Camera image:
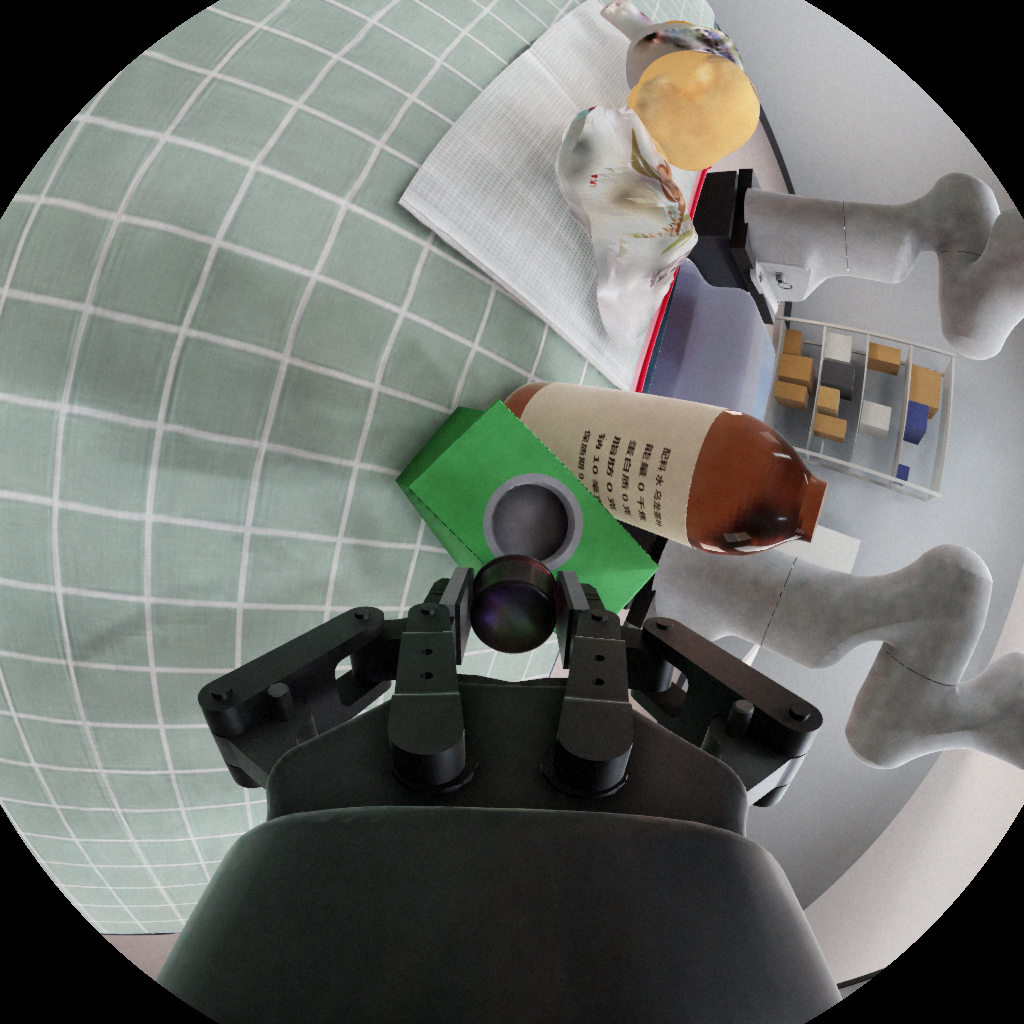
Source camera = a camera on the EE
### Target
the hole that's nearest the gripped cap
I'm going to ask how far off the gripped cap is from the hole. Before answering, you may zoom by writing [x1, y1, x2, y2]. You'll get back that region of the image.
[360, 440, 690, 770]
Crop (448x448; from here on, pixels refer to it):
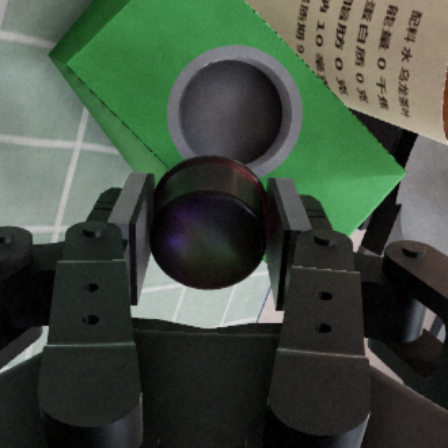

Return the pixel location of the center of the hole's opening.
(236, 113)

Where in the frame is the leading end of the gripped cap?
(210, 207)

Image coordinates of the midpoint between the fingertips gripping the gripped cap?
(209, 215)

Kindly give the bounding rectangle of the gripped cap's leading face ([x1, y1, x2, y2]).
[152, 154, 268, 256]

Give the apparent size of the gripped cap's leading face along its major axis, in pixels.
116 px

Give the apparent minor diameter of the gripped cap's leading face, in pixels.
101 px

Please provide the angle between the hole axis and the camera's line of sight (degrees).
9.1 degrees

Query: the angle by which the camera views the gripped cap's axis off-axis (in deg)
28.2 degrees

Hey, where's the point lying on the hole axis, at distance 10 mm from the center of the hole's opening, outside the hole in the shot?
(241, 114)

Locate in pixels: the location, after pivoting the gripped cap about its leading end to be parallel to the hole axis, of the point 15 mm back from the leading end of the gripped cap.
(216, 217)

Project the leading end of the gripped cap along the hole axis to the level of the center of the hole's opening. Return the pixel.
(206, 201)

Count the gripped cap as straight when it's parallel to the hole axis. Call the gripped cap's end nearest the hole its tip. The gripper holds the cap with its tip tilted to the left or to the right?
The tip is tilted to the right.

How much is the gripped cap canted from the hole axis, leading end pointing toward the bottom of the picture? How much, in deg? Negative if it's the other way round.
-17.9

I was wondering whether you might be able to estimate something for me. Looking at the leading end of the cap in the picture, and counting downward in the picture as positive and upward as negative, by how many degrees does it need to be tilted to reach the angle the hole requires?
+17.9°

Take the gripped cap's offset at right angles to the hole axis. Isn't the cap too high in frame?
No
